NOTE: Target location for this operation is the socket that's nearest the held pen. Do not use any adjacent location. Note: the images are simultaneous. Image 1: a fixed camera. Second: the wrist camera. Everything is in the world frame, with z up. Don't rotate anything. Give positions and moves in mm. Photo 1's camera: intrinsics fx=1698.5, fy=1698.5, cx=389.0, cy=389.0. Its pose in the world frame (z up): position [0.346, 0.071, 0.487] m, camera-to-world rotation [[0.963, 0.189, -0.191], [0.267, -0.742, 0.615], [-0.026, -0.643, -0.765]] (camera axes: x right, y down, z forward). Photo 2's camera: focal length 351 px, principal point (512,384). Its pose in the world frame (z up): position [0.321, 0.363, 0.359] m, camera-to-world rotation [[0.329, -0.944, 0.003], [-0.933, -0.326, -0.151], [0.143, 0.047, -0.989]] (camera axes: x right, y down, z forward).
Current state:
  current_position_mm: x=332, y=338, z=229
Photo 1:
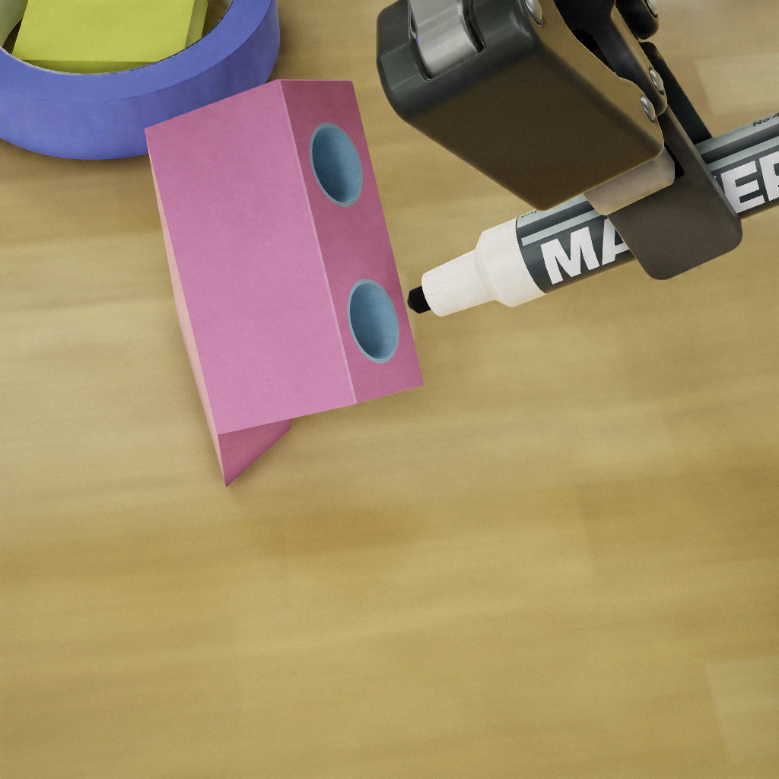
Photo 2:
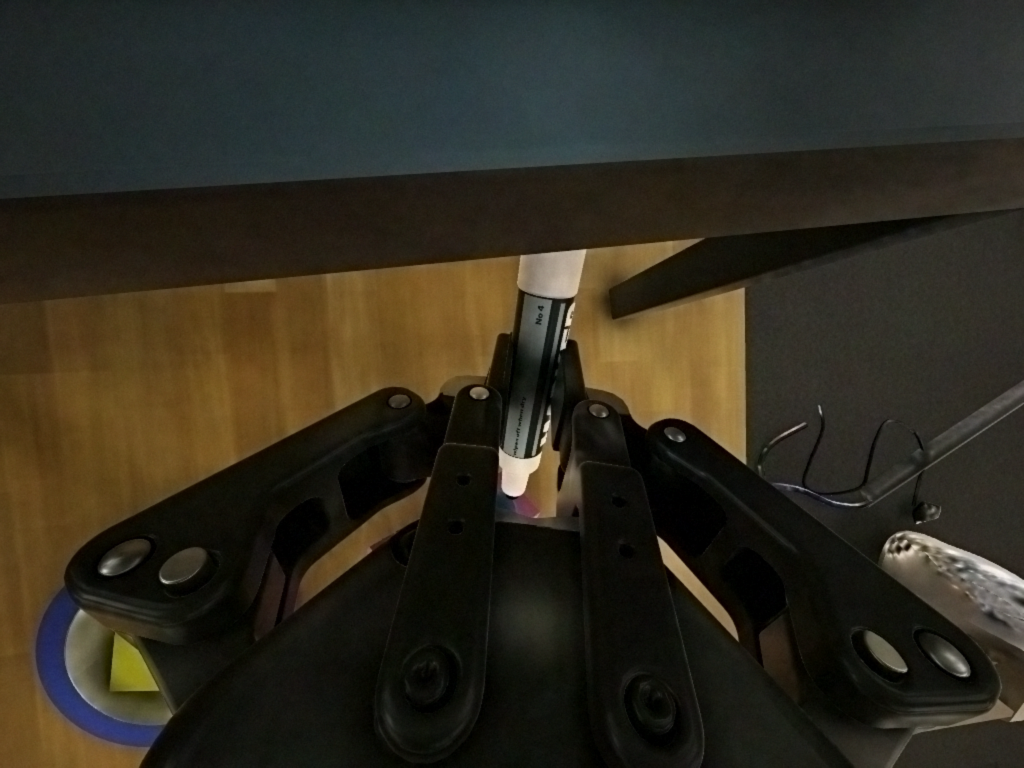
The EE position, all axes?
x=332, y=338, z=229
